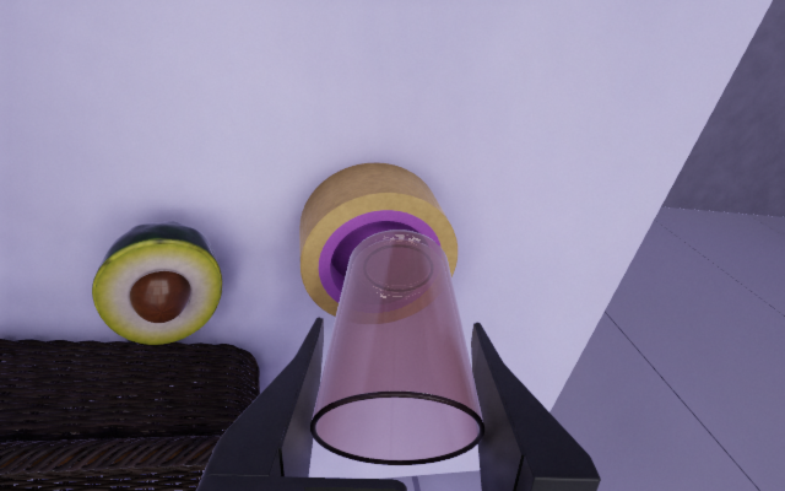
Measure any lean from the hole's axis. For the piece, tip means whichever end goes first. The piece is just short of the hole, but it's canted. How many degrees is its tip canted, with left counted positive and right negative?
-14°
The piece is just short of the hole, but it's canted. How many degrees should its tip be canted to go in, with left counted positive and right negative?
+14°
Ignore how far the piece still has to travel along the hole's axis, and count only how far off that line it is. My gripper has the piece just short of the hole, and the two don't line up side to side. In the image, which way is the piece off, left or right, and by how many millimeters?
Right, 10 mm
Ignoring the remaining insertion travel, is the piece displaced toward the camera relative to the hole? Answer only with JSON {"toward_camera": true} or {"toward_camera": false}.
{"toward_camera": true}
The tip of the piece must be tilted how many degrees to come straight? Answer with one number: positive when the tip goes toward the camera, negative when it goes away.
-9°
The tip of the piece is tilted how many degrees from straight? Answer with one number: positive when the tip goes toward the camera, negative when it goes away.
+9°
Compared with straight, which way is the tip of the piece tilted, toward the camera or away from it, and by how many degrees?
Toward the camera, 9°
